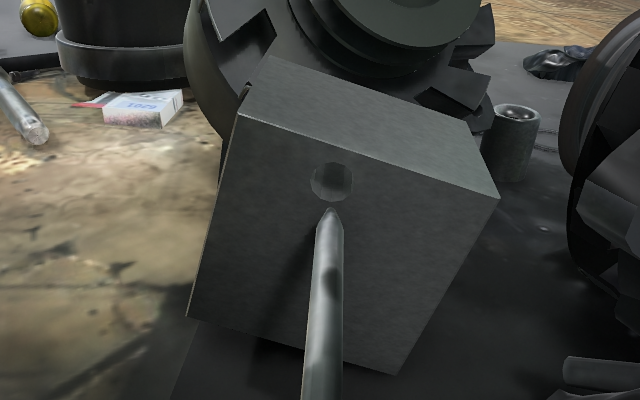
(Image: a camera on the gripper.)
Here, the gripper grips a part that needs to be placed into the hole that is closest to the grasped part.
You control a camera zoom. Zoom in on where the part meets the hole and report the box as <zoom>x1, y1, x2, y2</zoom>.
<zoom>220, 130, 410, 320</zoom>
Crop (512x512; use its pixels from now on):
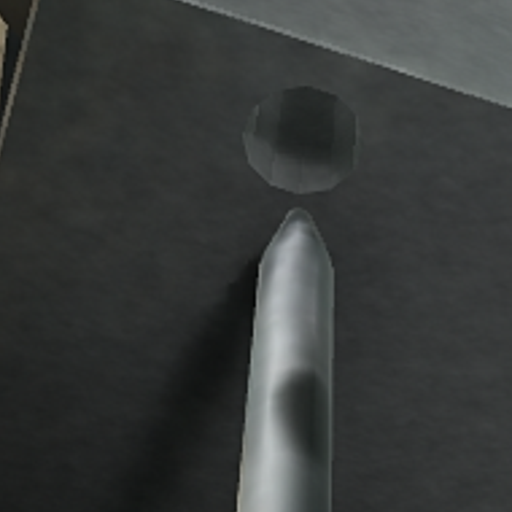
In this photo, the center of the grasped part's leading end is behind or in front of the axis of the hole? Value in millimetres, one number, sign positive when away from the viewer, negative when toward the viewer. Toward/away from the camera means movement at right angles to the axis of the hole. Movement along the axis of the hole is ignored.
4.8
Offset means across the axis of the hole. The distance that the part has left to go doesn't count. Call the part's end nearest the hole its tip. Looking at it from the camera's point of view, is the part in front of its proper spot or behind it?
behind
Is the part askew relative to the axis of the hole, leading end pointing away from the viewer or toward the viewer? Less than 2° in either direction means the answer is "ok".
ok
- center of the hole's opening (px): x=302, y=141
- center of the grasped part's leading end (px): x=298, y=217
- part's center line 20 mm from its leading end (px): x=292, y=345
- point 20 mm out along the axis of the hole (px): x=290, y=258
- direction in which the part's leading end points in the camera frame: [0.04, -0.49, 0.87]
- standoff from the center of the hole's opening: 5.7 mm
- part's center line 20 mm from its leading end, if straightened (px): x=285, y=348
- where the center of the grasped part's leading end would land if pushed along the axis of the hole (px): x=301, y=185
